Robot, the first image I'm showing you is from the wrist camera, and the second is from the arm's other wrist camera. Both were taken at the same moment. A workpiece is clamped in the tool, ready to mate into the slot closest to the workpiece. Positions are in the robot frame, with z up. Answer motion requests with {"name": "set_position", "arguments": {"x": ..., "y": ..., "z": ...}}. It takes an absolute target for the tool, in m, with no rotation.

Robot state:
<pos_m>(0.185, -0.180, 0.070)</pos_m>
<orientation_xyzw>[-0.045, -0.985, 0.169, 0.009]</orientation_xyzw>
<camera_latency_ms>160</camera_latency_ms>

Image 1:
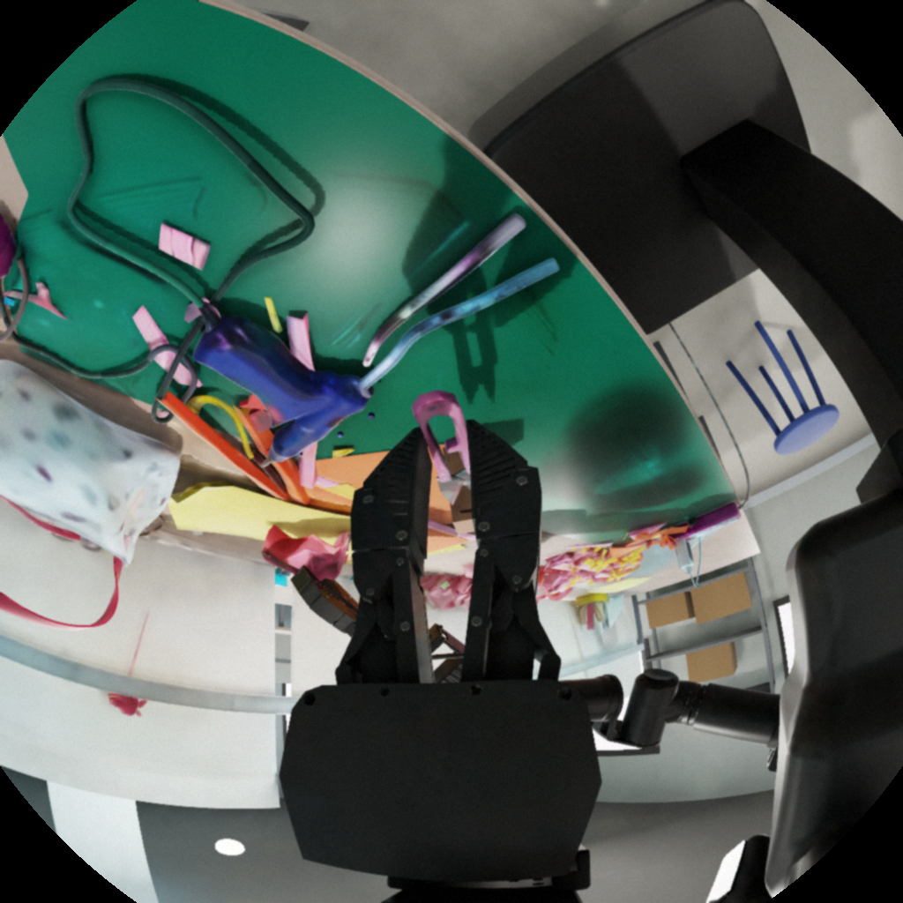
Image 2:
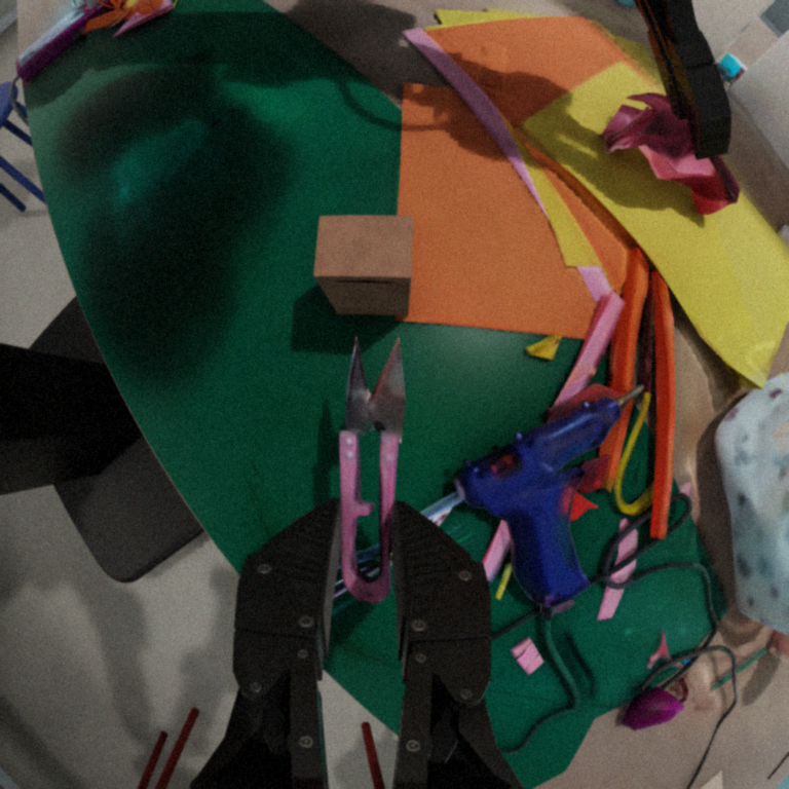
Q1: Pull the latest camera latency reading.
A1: 160 ms
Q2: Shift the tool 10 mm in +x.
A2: {"name": "set_position", "arguments": {"x": 0.195, "y": -0.180, "z": 0.070}}
